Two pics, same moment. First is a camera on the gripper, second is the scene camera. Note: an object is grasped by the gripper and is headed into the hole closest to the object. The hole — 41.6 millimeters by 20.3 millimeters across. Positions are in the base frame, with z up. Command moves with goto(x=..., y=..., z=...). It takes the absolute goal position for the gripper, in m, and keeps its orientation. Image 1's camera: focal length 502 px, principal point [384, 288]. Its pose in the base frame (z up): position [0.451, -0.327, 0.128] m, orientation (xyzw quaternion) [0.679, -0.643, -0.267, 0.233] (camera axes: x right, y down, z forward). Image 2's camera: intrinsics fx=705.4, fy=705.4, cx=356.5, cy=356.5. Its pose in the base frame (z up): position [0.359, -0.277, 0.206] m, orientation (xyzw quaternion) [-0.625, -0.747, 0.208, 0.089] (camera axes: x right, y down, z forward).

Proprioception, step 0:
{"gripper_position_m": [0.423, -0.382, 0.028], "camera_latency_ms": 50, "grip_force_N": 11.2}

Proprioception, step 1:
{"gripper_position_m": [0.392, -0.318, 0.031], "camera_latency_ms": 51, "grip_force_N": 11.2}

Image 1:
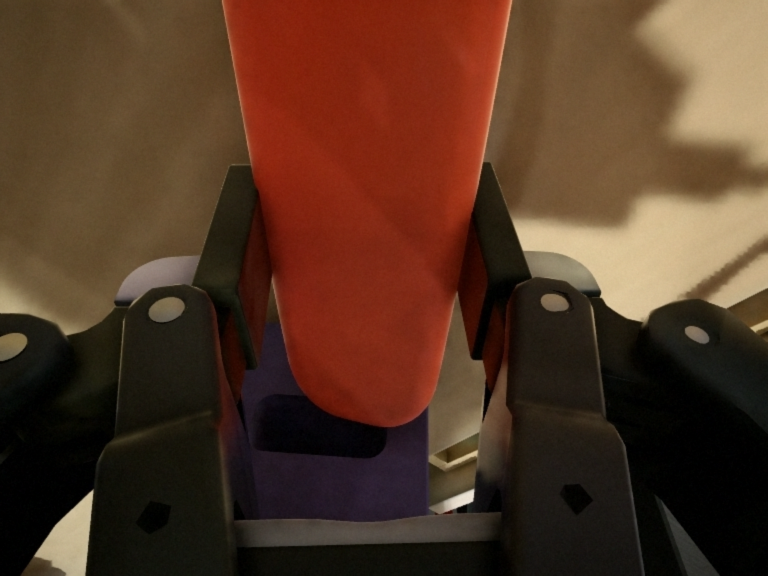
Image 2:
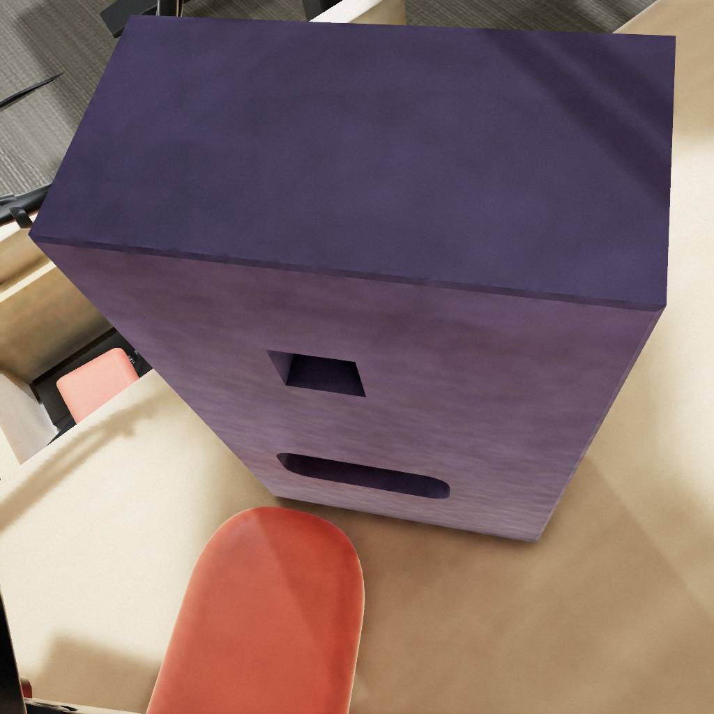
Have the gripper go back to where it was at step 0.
goto(x=0.423, y=-0.382, z=0.028)
